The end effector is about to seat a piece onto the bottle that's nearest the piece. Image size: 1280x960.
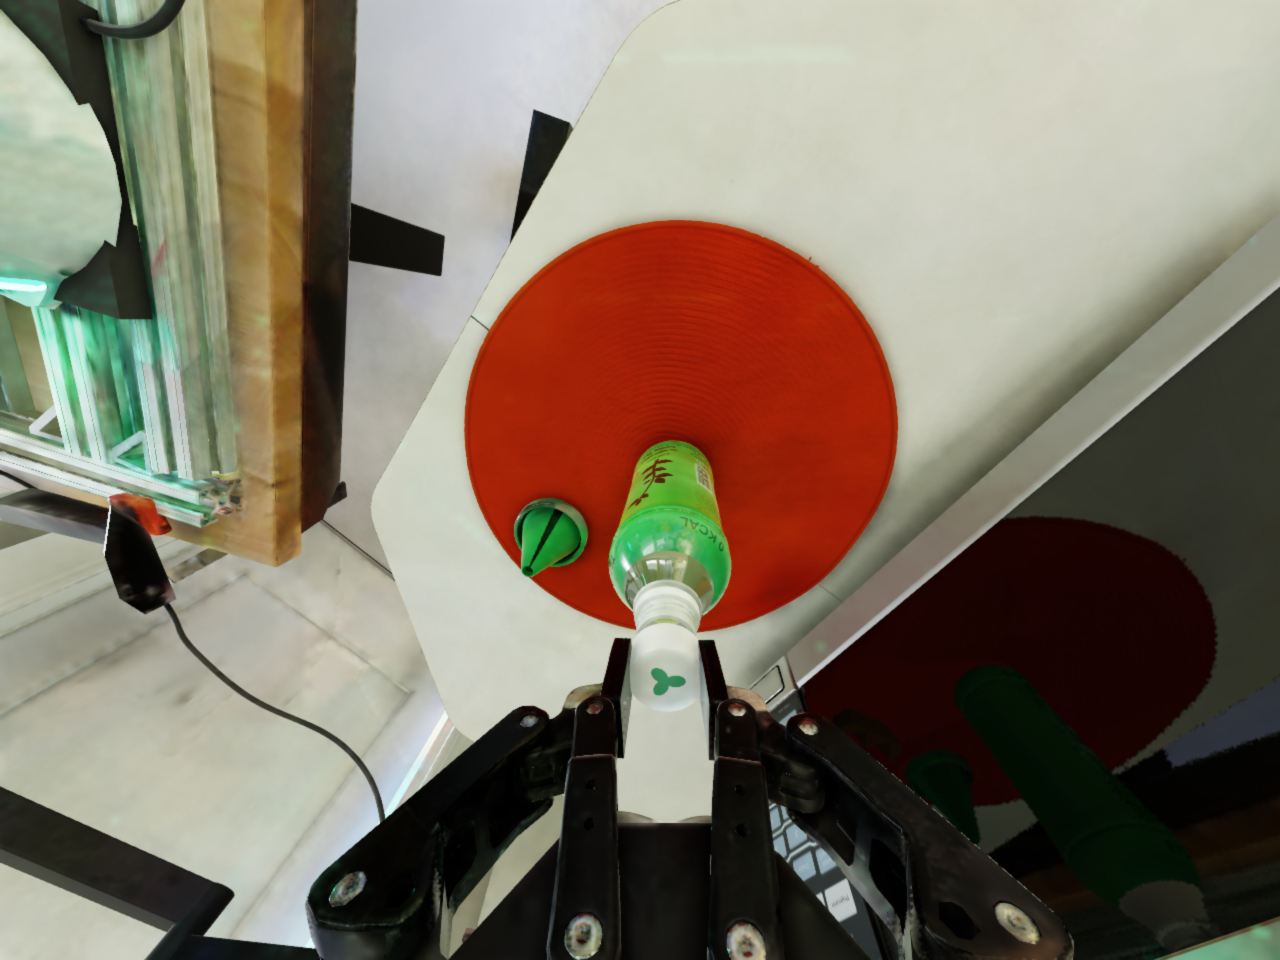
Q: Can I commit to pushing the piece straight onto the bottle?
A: No. Swing the piece's tail end 5.8° to the far side, pivoting on its leading end. Shift the piece 4 mm to the near side. Then guide it straight on.
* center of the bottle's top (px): (666, 638)
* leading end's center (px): (666, 652)
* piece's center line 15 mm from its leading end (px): (666, 679)
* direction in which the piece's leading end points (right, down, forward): [0.06, -0.27, 0.96]
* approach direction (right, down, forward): [0.09, -0.36, 0.93]
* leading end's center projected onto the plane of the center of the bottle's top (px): (666, 645)
